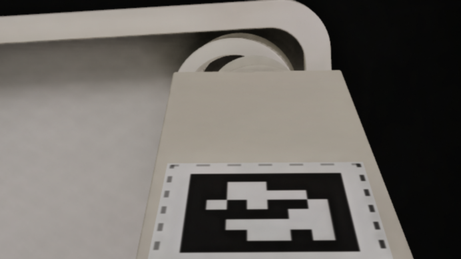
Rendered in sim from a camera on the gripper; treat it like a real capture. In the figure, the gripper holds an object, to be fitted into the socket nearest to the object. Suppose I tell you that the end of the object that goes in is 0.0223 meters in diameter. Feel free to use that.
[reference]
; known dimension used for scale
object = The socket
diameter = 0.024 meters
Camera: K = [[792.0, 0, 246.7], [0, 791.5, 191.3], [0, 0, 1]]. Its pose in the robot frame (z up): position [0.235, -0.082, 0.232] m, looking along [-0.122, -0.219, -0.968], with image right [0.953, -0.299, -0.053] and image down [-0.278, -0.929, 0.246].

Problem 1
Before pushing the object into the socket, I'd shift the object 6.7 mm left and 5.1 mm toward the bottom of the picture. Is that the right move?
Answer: No. Swing the object's rear end 4 deg left and 13 deg toward the top of the picture, pivoting on its leading end. Then make that move, and slide it straight in.

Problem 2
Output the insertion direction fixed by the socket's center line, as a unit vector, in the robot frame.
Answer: [0.00, 0.00, -1.00]

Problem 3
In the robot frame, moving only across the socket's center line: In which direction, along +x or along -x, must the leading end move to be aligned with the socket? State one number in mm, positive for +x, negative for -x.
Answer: -8.0

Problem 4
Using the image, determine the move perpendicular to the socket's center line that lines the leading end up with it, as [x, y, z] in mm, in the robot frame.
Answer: [-8.0, -2.8, 0.0]

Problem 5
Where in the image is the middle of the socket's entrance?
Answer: (232,102)

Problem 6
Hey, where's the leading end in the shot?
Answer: (253,99)

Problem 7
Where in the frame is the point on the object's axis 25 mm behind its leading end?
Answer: (257,146)

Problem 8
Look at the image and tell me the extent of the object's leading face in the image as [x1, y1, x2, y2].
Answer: [207, 53, 300, 142]

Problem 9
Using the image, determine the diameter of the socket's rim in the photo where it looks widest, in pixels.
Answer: 96

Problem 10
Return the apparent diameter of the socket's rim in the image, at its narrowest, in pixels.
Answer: 94

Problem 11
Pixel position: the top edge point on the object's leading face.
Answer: (254,53)

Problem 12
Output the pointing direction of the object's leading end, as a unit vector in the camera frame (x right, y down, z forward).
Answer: [-0.02, -0.46, 0.89]

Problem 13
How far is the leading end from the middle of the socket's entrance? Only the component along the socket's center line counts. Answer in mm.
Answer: Unclear when looking along the axis: roughly 13 to 34 mm. A side view would settle it.

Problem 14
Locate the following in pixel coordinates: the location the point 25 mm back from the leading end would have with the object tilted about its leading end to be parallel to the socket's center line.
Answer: (247,116)

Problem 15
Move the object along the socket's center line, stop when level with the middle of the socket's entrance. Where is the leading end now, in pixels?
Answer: (259,83)
